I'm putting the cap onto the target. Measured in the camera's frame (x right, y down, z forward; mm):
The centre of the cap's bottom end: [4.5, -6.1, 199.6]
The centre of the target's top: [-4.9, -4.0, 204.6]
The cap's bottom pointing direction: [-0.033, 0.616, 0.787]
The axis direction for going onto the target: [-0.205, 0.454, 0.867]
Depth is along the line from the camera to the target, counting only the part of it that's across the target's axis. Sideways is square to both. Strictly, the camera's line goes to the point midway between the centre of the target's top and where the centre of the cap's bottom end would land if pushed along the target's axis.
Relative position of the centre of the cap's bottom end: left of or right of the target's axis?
Right
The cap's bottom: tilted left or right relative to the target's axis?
Right
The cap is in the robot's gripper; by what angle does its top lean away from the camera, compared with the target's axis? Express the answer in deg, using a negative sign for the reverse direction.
7
